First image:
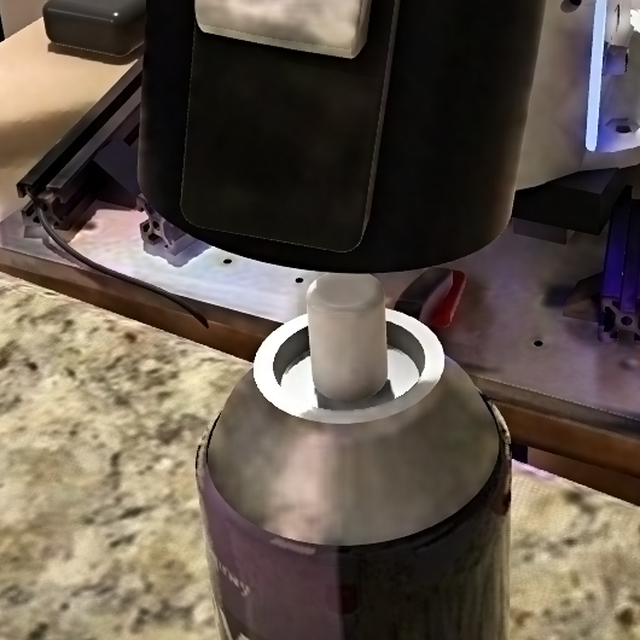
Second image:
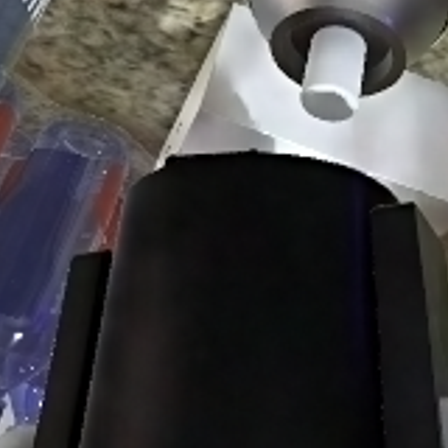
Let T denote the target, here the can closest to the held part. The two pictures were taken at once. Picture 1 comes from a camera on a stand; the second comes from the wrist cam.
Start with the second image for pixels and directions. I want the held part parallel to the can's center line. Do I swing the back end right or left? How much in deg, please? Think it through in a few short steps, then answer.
Leading end at (262, 218)
30 mm back along its center line: (254, 403)
If it were straight, that would be at (223, 395)
The difference has a component of 32.6 px right
At about 6.41 px/mm, that's 32.6 / 6.41 = 5.1 mm
Its back end leans asin(5.1 / 30) = 10° that way, so its leading end points left
=> Left, 10 degrees
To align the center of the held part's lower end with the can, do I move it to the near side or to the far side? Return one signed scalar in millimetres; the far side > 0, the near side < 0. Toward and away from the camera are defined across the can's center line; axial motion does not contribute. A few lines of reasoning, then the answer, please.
The second image: leading end at (262, 218), can at (328, 107)
The first image: leading end at (327, 184), can at (345, 288)
Let g be the gap along the axis, d the offset away from the second image's camera, and s the offset to the right in the second image
s ≈ -8.3 mm
In the second image it looks 22.1 mm out along the axis: 0.81 g + 0.59 d + 0.02 s = 22.1
In the first image it looks 14.5 mm out along the axis: 0.82 g - 0.36 d + 0.45 s = 14.5
Solving: g = 24.2 mm, d = 4.5 mm
=> -4.5
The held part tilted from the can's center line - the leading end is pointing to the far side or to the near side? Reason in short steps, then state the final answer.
If it were straight, the held part would be seen about 63° from end-on
It's seen about 67° from end-on
Its back end leans 67 - 63 = 4° to the far side, so its leading end points to the near side
=> Near side
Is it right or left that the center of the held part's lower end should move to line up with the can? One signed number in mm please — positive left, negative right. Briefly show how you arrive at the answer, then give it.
Leading end at (262, 218), can at (328, 107)
Gap along the axis ≈ 24.1 mm
Pushed straight on, it lands at (286, 111)
Its miss has a component of 40.3 px left
Scale that way ≈ 4.86 px/mm
Offset = 40.3 / 4.86 = 8.3 mm
=> -8.3
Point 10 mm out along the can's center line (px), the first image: (341, 232)
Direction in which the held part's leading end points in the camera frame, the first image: [-0.14, 0.90, 0.41]
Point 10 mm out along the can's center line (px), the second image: (320, 149)
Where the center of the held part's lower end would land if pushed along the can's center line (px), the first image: (336, 325)
